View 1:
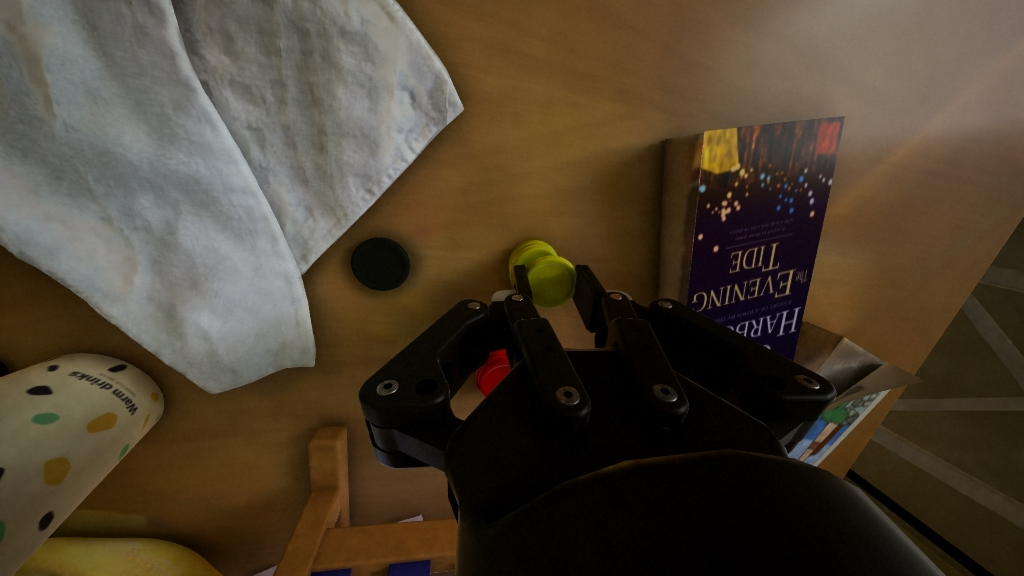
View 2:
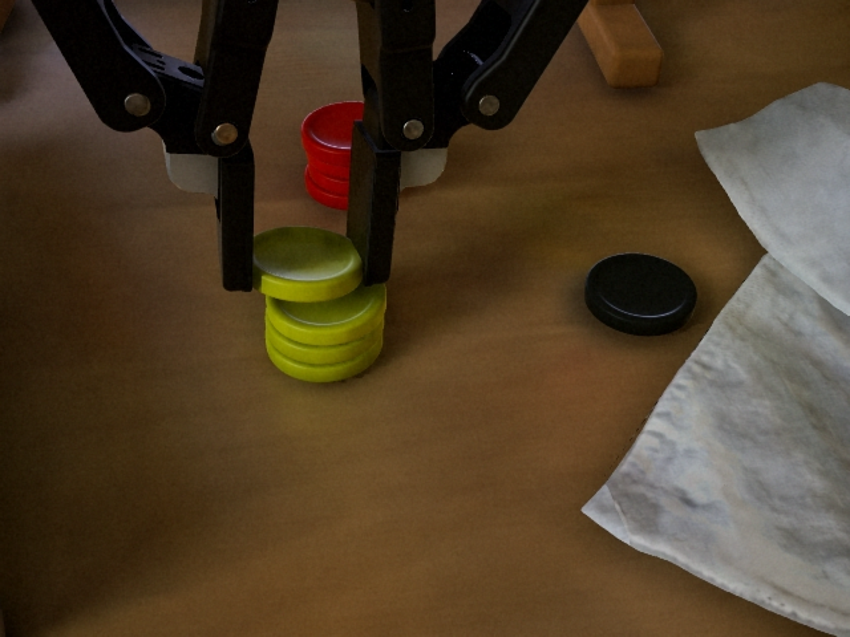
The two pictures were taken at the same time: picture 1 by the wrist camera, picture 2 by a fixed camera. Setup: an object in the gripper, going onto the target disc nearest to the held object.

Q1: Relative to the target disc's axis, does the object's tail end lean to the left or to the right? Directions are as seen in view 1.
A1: left
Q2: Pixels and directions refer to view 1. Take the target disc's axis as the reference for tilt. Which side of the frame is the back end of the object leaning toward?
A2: Left
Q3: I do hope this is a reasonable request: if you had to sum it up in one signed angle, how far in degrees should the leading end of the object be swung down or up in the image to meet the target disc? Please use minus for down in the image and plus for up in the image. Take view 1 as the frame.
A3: -8°
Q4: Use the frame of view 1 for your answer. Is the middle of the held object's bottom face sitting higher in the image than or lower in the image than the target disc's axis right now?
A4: lower
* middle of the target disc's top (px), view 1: (537, 274)
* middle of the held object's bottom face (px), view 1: (549, 280)
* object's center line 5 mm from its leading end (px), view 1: (550, 284)
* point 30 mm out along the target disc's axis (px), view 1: (552, 292)
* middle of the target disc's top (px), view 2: (326, 290)
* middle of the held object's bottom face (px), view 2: (302, 272)
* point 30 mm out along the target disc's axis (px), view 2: (319, 196)
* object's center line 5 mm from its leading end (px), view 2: (303, 255)
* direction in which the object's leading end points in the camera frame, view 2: [-0.11, 0.84, 0.53]
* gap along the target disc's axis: 5.9 mm
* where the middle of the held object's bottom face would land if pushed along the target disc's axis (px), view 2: (304, 289)
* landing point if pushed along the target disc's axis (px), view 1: (546, 277)
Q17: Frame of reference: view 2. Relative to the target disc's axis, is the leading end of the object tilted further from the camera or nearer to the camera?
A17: nearer
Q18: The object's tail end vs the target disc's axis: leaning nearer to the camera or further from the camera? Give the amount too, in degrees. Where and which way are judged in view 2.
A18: 9° further
